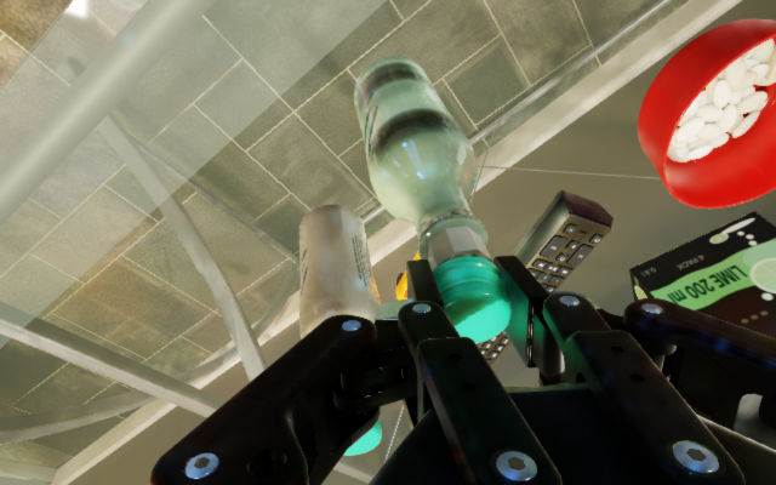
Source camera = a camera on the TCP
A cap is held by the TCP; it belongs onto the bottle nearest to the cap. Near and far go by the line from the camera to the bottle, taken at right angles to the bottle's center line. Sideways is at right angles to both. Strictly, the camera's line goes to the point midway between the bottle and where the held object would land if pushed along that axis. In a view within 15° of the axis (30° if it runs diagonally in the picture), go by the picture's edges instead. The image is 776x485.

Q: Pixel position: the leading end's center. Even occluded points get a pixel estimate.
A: (463, 283)

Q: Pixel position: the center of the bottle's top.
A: (463, 271)

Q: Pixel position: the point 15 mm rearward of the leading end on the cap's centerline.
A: (471, 317)

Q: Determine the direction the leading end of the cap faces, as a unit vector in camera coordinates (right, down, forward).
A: [-0.06, -0.65, 0.76]

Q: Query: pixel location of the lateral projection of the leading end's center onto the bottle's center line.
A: (468, 281)

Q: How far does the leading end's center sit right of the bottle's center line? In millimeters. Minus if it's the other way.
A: -1.8

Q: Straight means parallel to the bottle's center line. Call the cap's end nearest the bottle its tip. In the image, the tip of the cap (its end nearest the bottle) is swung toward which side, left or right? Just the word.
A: right
